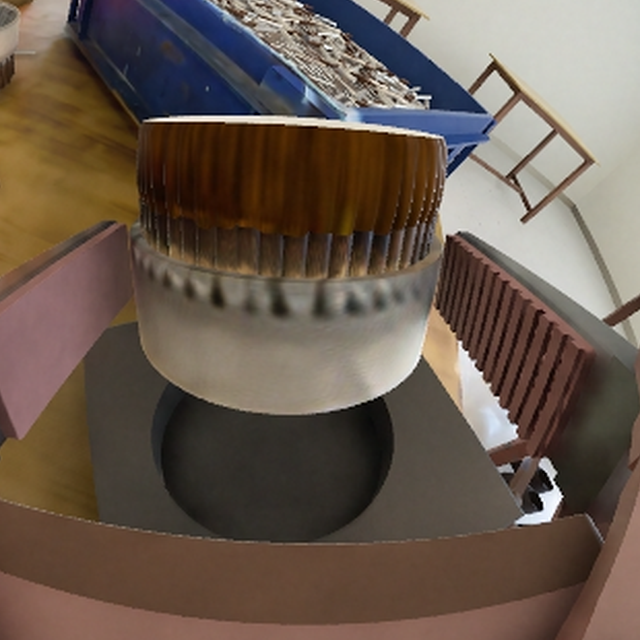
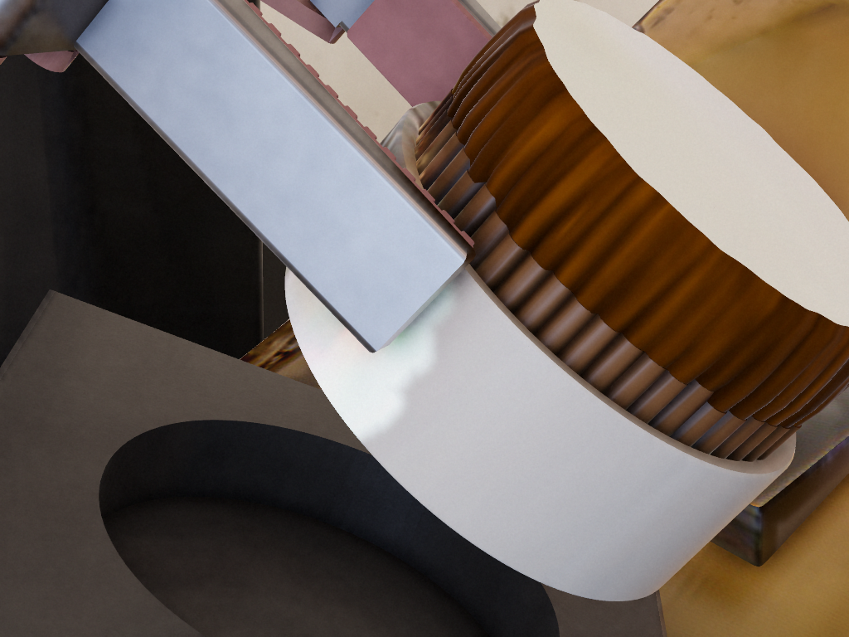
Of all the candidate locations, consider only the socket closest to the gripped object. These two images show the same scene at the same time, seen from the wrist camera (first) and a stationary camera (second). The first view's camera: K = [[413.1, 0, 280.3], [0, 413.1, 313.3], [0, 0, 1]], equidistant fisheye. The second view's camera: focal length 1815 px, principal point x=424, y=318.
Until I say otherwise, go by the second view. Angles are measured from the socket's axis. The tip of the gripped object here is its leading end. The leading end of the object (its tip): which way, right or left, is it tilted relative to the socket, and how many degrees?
Left, 17.1°
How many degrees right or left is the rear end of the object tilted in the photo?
17.1° right.
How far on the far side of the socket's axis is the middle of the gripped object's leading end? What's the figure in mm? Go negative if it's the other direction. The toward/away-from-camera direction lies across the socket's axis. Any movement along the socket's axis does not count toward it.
-3.6
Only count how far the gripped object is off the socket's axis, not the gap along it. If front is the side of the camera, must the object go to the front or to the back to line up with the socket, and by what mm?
To the back, 3.6 mm.
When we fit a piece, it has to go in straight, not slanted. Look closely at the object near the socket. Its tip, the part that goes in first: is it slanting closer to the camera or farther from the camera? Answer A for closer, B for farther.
B
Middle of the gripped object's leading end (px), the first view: x=281, y=321
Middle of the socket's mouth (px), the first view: x=273, y=426
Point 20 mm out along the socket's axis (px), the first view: x=275, y=394
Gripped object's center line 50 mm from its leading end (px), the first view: x=291, y=145
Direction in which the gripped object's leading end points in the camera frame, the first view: [-0.05, 0.88, 0.47]
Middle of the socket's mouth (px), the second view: x=334, y=552
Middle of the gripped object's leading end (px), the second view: x=485, y=405
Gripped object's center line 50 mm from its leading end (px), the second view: x=688, y=187
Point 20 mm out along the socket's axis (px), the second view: x=375, y=456
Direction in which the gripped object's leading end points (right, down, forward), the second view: [-0.61, 0.68, 0.40]
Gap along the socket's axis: 38.3 mm
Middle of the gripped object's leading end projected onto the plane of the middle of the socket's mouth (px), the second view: x=400, y=593
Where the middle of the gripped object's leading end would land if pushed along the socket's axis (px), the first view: x=276, y=393
